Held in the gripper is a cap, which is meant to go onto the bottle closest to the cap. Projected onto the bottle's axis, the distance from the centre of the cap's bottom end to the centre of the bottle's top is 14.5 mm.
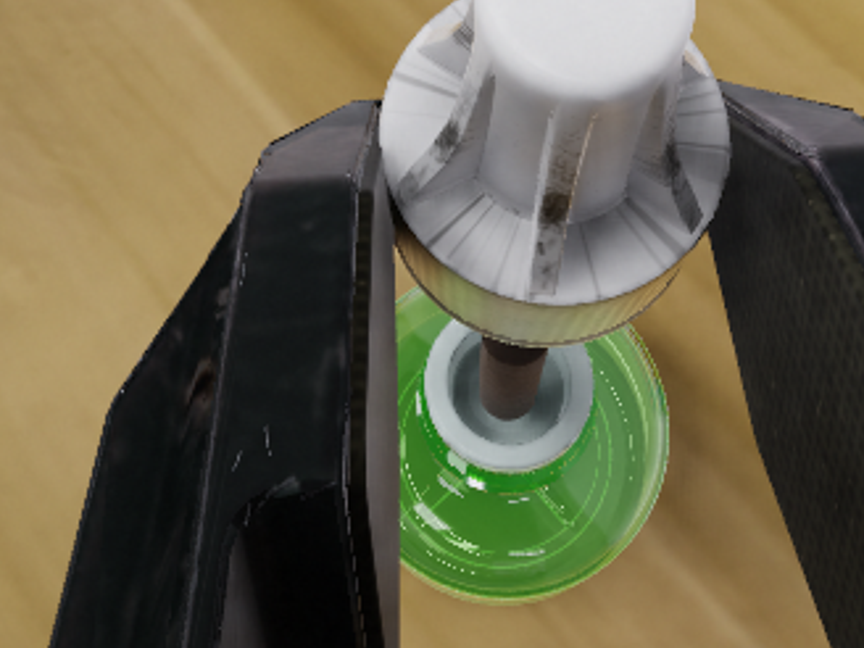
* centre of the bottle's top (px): (516, 330)
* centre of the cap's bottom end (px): (540, 192)
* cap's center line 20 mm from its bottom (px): (557, 118)
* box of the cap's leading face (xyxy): [386, 49, 695, 348]
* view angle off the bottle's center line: 14 degrees
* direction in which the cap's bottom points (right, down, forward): [0.01, 0.36, 0.93]
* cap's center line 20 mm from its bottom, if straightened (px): (554, 100)
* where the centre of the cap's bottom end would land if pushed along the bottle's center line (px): (532, 241)

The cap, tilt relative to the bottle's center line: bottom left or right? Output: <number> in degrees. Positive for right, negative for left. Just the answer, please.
-1

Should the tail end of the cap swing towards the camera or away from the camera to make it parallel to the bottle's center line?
away

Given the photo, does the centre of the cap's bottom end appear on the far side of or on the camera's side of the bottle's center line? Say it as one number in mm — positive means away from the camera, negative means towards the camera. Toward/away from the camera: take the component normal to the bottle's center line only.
9.5

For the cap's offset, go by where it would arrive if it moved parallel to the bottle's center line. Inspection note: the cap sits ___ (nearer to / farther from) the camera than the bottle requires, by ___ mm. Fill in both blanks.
Farther from, 9.5 mm
